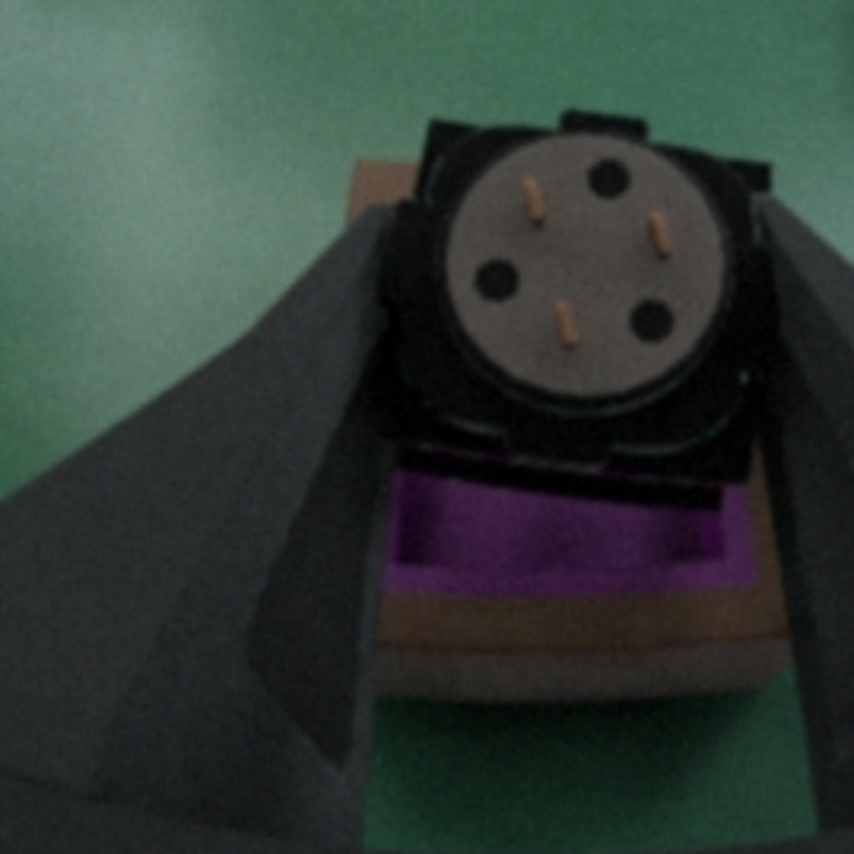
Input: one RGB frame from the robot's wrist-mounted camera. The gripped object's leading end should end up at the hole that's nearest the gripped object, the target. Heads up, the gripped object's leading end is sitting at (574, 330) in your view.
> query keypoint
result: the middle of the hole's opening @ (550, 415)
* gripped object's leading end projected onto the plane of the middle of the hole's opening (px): (569, 394)
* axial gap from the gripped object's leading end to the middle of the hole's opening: 18 mm
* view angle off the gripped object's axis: 10.9°
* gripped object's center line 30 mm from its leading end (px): (583, 274)
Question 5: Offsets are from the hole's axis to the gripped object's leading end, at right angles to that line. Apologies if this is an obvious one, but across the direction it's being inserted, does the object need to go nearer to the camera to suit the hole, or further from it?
nearer
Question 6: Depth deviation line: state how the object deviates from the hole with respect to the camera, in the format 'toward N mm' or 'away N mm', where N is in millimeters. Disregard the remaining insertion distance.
away 4 mm
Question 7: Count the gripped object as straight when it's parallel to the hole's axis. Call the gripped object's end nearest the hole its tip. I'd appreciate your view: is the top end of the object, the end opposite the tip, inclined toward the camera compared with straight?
Yes
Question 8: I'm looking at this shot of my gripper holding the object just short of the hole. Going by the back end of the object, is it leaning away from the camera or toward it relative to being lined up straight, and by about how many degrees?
Toward the camera, 21.6°
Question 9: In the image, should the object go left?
Yes
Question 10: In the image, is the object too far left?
No
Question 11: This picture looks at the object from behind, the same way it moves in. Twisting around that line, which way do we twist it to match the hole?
Counterclockwise.
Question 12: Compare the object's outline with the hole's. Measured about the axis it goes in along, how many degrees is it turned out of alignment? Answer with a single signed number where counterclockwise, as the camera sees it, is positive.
-9.1 degrees
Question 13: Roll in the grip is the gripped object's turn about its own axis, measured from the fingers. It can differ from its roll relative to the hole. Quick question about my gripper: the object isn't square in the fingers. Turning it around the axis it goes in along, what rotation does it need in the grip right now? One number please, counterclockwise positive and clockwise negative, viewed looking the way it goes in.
9.3°
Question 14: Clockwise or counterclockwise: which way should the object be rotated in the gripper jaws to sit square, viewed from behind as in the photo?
Counterclockwise
